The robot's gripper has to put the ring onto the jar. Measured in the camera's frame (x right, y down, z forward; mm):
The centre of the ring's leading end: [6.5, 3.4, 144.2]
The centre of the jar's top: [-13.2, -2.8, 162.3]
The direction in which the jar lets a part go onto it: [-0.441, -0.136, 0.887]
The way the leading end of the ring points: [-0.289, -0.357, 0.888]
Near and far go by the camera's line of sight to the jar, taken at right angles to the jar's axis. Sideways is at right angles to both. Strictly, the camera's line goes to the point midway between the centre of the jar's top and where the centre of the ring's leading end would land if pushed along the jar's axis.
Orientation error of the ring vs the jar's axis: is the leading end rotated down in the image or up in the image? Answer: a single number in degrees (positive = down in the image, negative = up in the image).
-15

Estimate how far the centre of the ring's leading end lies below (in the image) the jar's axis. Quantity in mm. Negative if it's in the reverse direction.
0.0

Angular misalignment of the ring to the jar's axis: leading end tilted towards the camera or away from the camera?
away

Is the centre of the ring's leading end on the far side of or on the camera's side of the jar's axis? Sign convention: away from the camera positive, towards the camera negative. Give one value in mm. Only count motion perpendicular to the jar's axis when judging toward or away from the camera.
10.0
